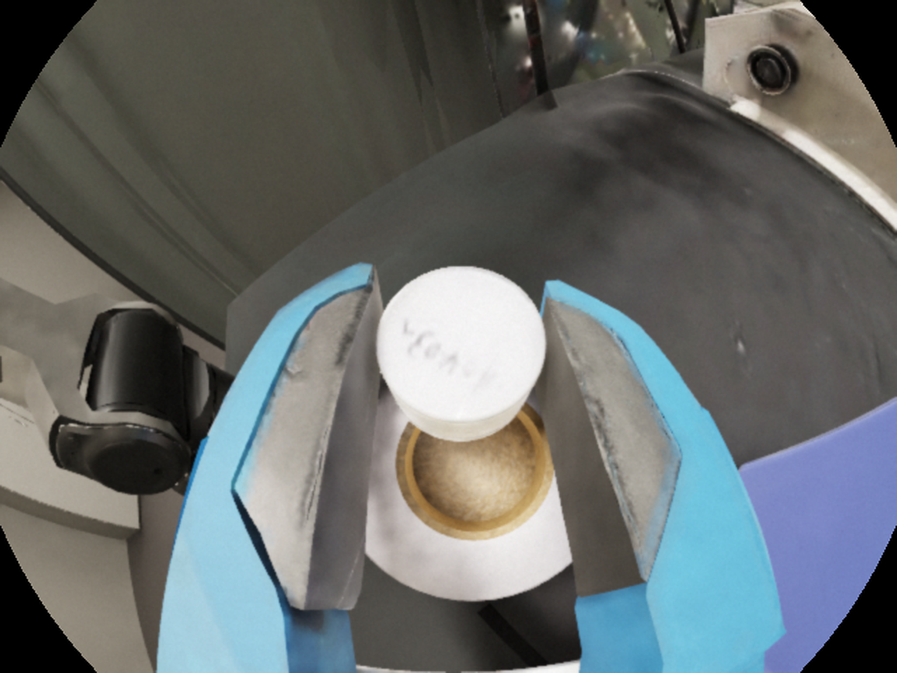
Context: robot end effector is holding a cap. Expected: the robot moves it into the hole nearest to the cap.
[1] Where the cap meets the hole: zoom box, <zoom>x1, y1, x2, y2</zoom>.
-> <zoom>190, 110, 690, 610</zoom>
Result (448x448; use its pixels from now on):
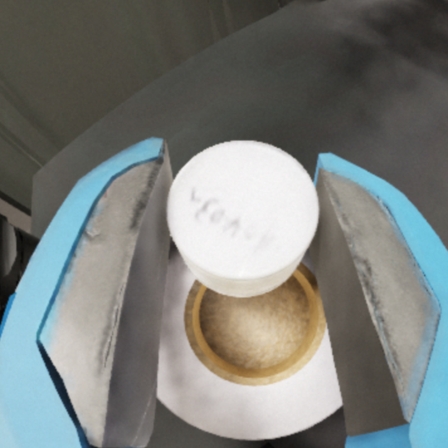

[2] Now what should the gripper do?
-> Tilt the cap's rear end 6° down in the image, pivoting on its leading end. Move the cap 4.2 mm right and 26.9 mm down in the image. Then slide it straight in.
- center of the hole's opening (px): (256, 317)
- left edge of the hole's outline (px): (192, 316)
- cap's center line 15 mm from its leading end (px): (242, 215)
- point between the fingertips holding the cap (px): (242, 175)
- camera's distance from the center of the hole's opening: 10.0 cm
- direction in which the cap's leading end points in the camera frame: [0.03, 0.42, 0.91]

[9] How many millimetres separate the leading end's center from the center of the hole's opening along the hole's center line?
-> Can't tell exactly when looking along the axis: probably 0 to 10 mm. A look from the side would settle it.
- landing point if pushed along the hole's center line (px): (242, 237)
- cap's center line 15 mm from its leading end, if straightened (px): (241, 220)
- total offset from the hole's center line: 27.2 mm
